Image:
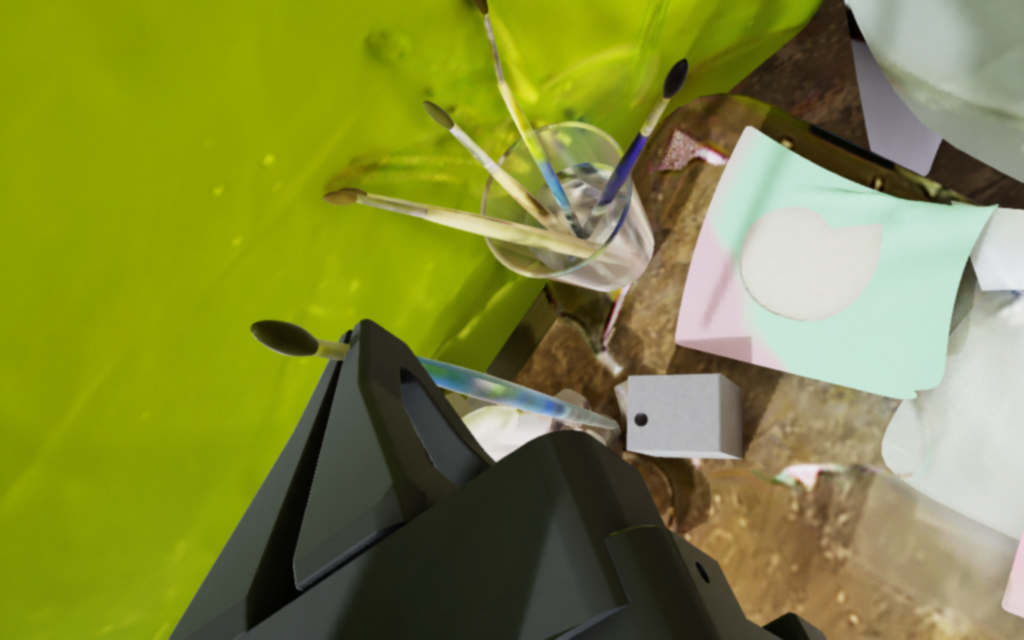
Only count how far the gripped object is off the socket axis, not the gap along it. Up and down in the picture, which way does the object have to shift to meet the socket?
Up
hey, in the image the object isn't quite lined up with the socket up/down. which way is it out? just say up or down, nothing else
down
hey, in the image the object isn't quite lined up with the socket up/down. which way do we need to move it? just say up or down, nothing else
up
